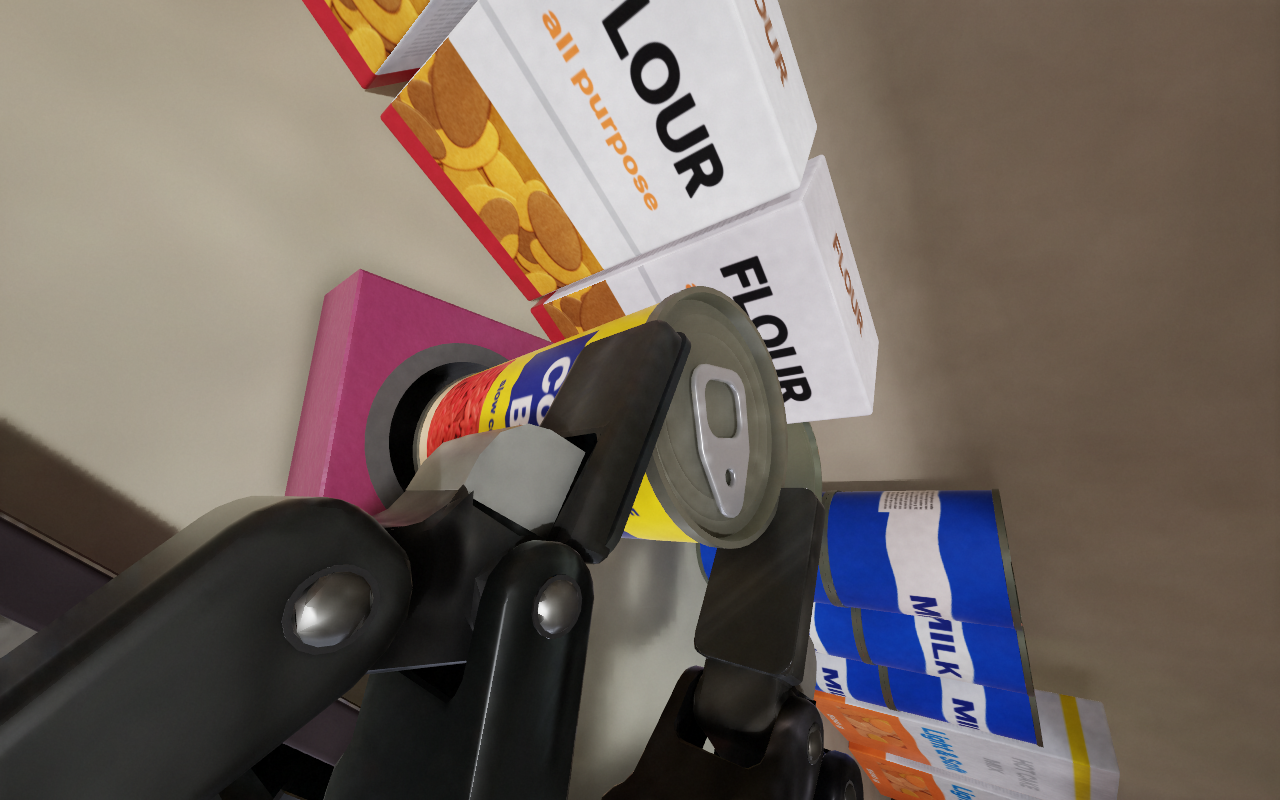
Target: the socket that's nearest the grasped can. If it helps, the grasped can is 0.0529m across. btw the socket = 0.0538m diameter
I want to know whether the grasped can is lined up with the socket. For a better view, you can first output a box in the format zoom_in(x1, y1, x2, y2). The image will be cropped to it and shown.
zoom_in(290, 140, 860, 710)
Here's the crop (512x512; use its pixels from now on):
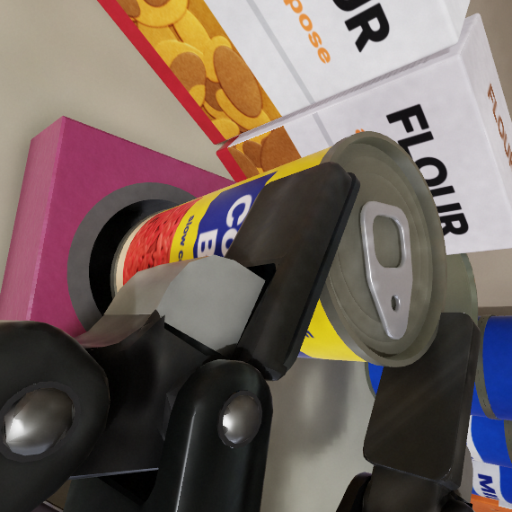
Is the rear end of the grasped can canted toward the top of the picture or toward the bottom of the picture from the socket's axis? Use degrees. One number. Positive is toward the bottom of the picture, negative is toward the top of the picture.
-1
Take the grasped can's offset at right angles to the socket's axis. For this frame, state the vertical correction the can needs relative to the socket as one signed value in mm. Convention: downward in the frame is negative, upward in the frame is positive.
+4 mm
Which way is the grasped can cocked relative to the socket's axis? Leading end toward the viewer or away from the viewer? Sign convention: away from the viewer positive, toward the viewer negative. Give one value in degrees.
+4
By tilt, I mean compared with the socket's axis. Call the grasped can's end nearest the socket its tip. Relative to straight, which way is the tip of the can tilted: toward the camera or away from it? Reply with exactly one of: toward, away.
away
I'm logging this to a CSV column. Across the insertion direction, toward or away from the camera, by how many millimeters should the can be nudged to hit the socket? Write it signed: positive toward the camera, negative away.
5
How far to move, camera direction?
5 mm toward the camera.
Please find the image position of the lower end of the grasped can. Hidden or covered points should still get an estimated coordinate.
[183, 278]
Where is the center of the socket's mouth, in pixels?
[164, 270]
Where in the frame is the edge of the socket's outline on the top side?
[157, 199]
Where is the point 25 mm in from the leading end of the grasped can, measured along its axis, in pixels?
[222, 272]
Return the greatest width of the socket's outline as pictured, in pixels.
146
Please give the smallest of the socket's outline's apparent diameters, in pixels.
133
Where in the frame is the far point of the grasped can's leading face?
[239, 270]
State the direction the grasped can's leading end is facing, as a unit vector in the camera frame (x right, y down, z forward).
[-0.74, 0.15, 0.66]
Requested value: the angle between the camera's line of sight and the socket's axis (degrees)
32
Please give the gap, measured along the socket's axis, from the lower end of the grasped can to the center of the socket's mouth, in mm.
4
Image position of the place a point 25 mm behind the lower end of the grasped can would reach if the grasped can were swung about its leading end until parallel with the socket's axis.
[226, 273]
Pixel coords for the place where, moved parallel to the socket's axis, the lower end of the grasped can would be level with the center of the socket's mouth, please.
[177, 278]
